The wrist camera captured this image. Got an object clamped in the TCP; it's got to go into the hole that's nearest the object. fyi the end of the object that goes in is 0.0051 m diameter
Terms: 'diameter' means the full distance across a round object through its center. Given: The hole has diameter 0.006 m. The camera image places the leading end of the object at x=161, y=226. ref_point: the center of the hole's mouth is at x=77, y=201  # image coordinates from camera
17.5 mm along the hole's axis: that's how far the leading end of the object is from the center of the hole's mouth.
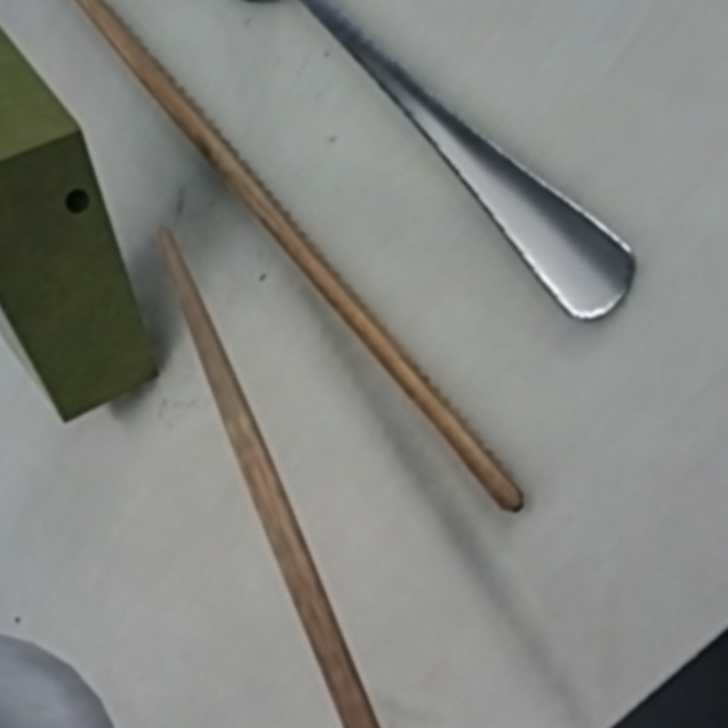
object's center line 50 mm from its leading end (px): x=223, y=381
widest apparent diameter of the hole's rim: 25 px
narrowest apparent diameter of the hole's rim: 23 px
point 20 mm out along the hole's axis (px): x=121, y=257
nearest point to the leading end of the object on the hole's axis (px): x=115, y=250
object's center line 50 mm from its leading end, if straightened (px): x=278, y=371
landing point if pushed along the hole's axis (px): x=122, y=178
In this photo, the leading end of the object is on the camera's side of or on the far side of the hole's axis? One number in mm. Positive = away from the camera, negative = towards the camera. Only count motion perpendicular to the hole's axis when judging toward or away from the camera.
3
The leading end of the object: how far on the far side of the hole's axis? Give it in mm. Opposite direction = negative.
3
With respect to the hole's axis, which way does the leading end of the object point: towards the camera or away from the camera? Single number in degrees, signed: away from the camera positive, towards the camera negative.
9
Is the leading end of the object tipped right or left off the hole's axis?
right
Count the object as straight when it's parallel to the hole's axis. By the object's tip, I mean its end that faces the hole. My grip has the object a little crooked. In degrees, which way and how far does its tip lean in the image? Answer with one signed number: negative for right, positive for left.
-13°
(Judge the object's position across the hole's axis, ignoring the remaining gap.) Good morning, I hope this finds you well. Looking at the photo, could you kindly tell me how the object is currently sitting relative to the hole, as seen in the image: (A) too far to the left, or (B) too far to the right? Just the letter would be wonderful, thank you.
B
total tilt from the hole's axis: 16 degrees
